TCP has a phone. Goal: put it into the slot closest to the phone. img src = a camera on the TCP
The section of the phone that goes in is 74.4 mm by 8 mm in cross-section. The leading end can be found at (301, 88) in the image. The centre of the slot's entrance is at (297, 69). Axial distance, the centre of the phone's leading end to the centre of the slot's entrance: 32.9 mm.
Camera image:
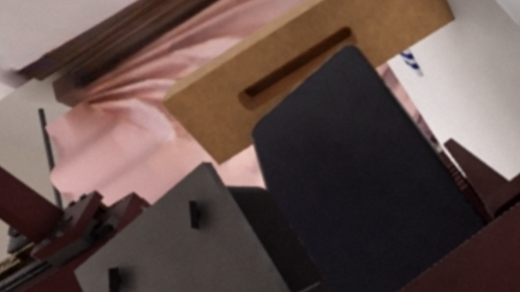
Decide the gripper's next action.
Swing the phone's tail end 9° left and 14° closer to the camera, pivoting on its leading end. Turn it 10° clockwise, as seen from its tail end. Then guide it straight in.

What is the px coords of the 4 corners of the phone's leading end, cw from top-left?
(252, 124), (344, 42), (352, 50), (261, 130)

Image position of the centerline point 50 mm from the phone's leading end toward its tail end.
(330, 147)

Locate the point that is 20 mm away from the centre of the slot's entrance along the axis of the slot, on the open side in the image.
(299, 80)

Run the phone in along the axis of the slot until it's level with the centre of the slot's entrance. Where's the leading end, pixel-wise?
(297, 68)

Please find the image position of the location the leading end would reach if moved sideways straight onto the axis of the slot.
(301, 88)
